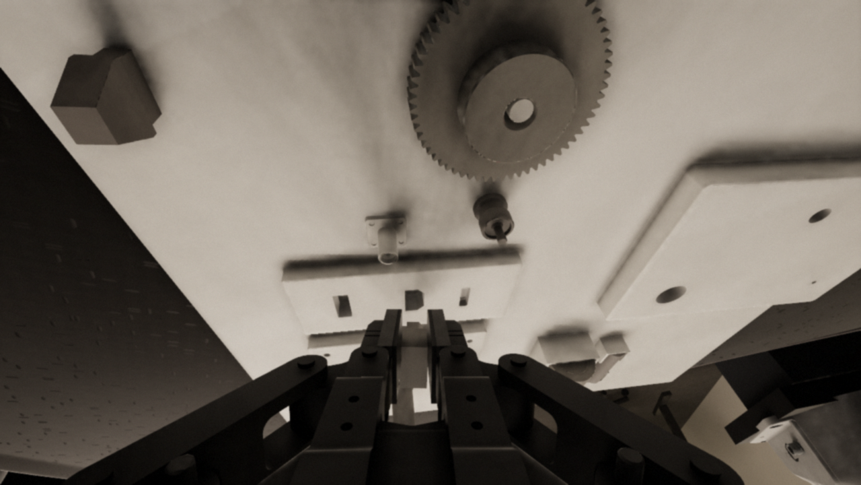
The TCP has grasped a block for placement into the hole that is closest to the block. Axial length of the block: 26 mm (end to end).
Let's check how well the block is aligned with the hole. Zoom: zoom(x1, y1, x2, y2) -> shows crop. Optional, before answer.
zoom(350, 260, 500, 410)
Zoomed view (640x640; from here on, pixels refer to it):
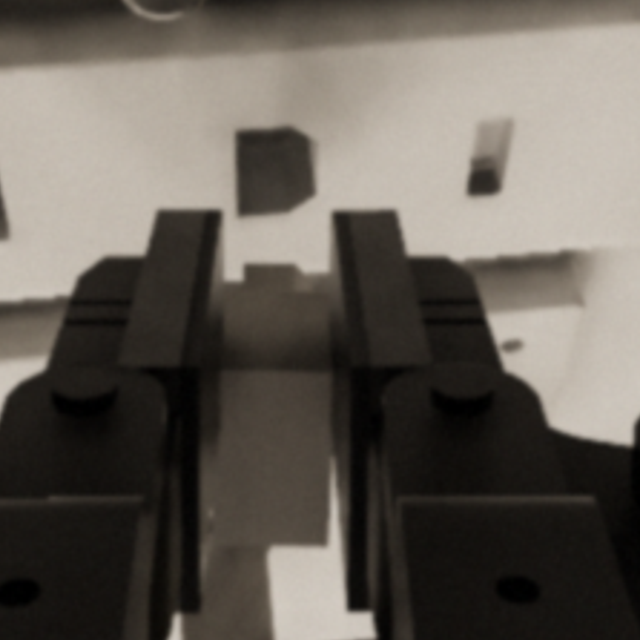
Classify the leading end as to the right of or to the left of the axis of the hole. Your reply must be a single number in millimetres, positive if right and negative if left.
-2.1
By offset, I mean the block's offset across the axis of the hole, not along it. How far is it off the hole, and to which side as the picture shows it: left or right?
2.1 mm to the left
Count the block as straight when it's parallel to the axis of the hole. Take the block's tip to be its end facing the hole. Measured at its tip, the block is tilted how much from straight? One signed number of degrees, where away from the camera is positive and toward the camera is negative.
+30°
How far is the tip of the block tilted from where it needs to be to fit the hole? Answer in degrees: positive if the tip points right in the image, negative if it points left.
+4°
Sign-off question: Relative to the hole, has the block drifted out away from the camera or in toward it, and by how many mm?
Out away from the camera, 7.3 mm
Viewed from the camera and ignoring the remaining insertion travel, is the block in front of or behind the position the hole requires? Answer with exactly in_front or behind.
behind
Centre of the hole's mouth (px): (277, 173)
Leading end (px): (276, 325)
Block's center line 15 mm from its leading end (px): (274, 399)
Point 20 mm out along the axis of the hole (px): (293, 317)
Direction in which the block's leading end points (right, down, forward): [-0.03, -0.28, 0.96]
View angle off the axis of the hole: 56°
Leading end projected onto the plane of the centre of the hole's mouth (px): (264, 207)
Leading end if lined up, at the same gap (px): (290, 292)
